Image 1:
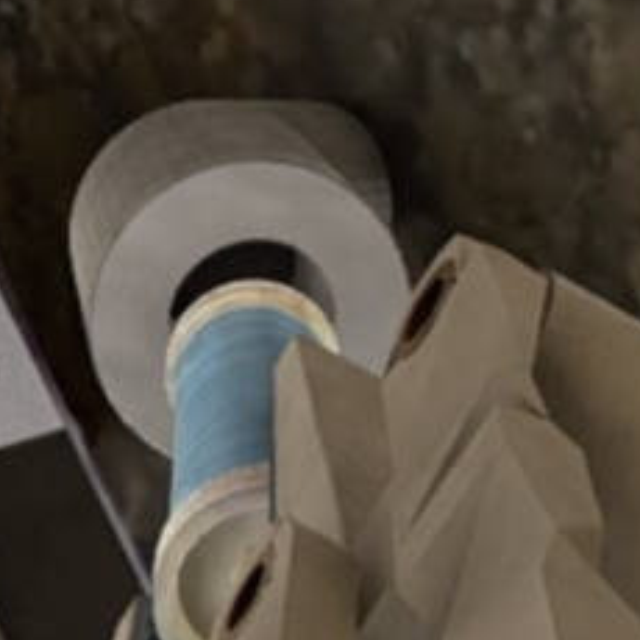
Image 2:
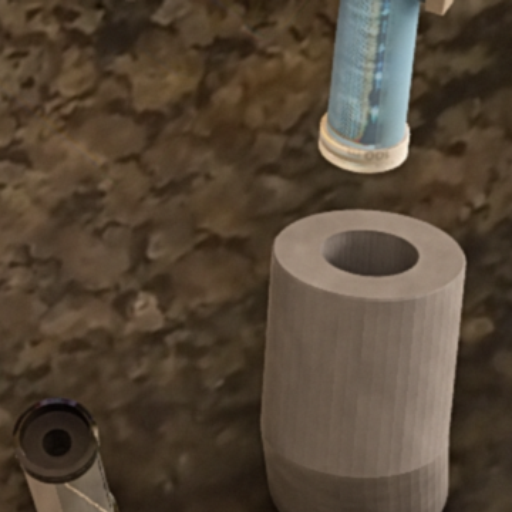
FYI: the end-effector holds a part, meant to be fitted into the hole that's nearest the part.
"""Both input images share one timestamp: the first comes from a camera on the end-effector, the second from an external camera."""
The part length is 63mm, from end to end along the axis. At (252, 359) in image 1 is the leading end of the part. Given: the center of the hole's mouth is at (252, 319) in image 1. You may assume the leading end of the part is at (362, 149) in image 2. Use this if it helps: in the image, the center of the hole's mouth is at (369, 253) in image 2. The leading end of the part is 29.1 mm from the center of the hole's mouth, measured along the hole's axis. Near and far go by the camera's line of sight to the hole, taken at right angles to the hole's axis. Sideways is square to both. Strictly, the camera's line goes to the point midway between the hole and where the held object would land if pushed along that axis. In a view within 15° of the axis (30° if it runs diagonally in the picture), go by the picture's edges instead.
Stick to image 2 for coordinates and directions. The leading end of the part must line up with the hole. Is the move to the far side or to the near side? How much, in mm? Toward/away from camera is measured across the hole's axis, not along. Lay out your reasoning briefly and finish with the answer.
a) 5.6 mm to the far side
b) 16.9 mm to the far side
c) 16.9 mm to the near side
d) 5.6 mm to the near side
Image 2: leading end at (362, 149), hole at (369, 253)
Image 1: leading end at (252, 359), hole at (252, 319)
Let g be the gap along the axis, d the offset away from image 2's camera, and s the offset to the right in image 2
s ≈ -3.5 mm
In image 2 it looks 23.3 mm out along the axis: 0.89 g + 0.46 d = 23.3
In image 1 it looks -2.3 mm across the axis (right is positive): 0.79 d - 0.61 s = -2.3
Solving: g = 29.1 mm, d = -5.6 mm
Answer: a

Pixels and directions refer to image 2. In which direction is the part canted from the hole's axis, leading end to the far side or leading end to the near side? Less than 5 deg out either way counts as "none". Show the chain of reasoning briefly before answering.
If it were straight, the part would be seen about 64° from end-on
It's seen about 57° from end-on
Its rear end leans 64 - 57 = 7° to the near side, so its leading end points to the far side
Answer: far side
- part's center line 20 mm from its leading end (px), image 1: (257, 421)
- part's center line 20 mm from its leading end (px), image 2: (370, 74)
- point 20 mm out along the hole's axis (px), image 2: (375, 175)
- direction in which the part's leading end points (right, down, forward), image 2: [-0.07, 0.79, 0.61]
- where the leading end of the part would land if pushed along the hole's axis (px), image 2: (353, 262)
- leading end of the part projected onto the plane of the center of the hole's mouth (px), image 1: (217, 290)

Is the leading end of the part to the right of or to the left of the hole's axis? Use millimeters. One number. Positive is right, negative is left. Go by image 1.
-2.4

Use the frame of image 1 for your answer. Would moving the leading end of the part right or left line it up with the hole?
right

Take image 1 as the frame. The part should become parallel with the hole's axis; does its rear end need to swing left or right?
right
